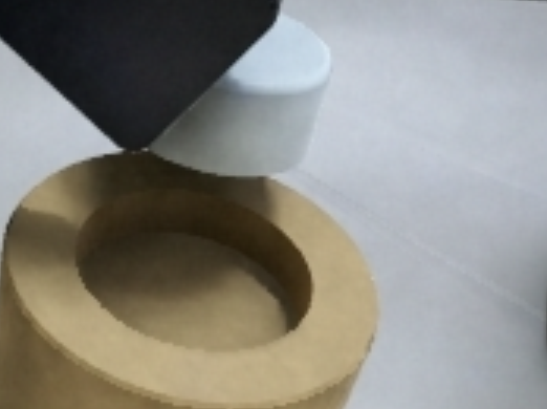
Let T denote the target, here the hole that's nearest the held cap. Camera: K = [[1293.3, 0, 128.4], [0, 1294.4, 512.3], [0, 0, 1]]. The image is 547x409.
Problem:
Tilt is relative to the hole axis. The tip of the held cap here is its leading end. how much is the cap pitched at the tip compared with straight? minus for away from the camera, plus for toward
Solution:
+6°

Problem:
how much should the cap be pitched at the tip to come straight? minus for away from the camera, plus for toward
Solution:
-6°

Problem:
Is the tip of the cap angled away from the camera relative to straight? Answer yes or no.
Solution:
no

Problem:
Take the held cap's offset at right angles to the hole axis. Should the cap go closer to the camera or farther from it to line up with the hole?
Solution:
Closer

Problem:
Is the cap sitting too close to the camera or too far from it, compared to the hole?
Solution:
Too far

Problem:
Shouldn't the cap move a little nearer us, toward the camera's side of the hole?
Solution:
Yes
